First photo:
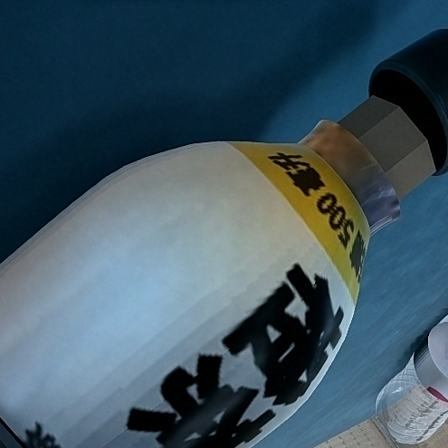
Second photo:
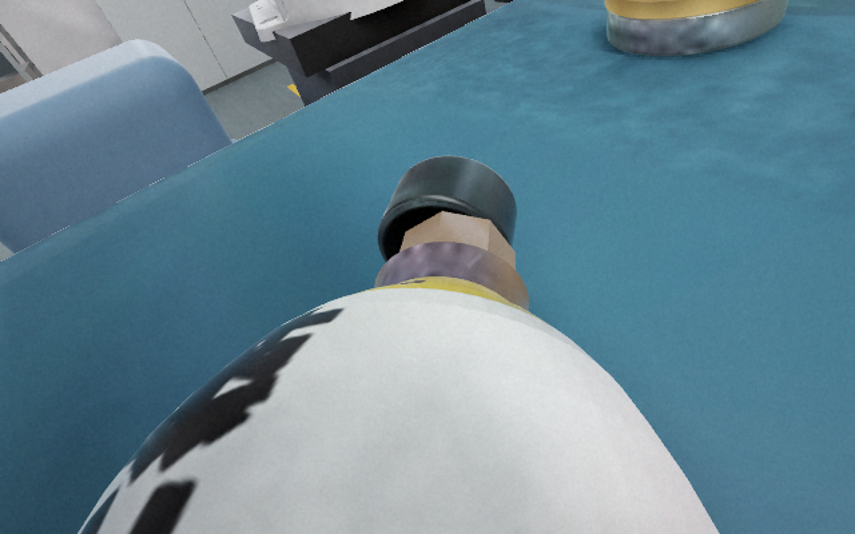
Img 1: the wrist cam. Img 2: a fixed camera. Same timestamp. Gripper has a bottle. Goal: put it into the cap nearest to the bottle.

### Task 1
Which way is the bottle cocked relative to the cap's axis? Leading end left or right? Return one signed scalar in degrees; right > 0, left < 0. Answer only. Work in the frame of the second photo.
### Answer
-4
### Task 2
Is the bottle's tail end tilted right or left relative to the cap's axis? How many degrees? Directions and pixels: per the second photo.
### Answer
4° right
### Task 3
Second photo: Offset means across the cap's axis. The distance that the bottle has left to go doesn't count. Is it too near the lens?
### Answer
Yes
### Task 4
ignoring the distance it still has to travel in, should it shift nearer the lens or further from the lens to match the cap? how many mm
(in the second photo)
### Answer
further from the lens, 2 mm
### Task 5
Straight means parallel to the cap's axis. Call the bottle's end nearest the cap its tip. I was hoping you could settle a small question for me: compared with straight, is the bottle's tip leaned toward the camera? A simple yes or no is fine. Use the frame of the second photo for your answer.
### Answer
No
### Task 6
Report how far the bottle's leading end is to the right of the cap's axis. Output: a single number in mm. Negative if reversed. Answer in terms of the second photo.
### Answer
3
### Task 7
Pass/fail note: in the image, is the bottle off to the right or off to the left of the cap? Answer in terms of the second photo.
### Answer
Off to the right
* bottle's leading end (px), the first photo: (398, 139)
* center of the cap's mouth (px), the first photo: (406, 123)
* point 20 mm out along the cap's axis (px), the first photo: (336, 166)
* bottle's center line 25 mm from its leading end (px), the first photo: (317, 203)
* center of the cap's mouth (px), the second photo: (441, 254)
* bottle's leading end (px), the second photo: (456, 259)
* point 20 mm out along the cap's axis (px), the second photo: (419, 327)
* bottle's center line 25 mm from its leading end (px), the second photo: (442, 353)
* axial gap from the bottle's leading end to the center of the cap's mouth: 2 mm
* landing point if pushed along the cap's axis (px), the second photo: (458, 252)
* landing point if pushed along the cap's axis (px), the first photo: (405, 135)
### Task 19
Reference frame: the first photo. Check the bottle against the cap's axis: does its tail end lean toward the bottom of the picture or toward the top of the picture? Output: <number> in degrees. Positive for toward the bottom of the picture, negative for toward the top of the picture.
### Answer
6
